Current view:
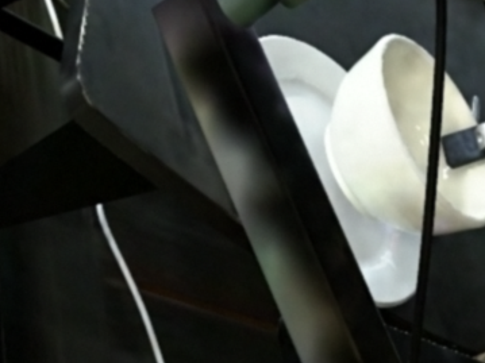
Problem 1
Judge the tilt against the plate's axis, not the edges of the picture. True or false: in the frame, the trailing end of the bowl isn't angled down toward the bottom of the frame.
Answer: False
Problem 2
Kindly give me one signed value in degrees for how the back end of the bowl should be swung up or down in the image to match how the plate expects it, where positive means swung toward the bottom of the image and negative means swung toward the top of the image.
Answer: -2°
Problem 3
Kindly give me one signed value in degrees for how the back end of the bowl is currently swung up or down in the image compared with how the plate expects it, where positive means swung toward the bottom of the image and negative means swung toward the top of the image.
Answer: +2°
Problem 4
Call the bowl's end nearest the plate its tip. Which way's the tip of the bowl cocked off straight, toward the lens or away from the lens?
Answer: Toward
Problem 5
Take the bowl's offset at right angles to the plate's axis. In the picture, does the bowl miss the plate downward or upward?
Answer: It misses downward in the picture.
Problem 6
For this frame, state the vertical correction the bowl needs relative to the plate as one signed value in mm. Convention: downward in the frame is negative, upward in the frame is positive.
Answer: +9.3 mm
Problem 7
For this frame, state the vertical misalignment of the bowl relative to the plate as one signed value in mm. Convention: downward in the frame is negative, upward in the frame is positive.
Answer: -9.3 mm
